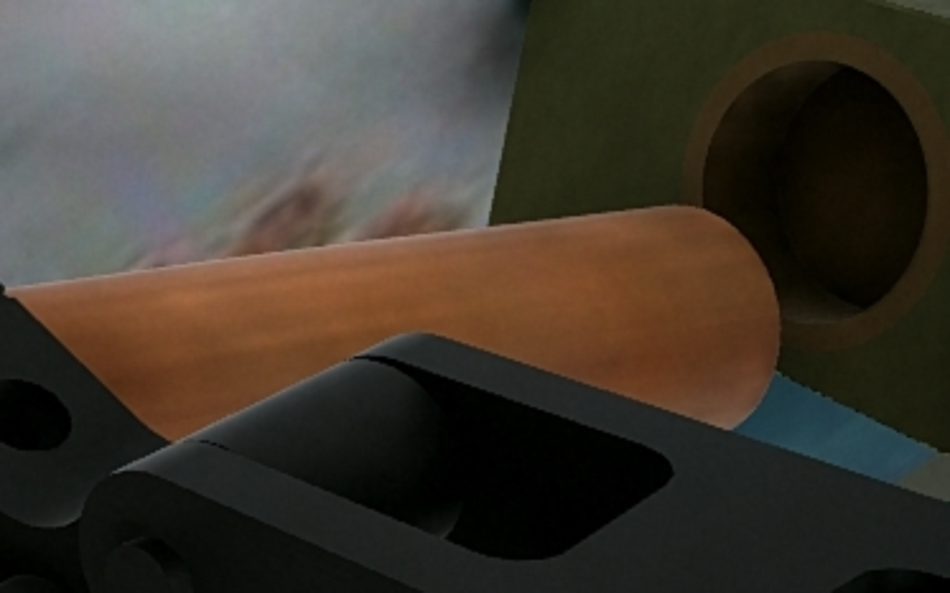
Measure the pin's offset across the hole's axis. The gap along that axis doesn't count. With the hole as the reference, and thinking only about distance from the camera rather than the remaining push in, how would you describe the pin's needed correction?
Closer to the camera
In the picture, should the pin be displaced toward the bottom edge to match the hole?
No
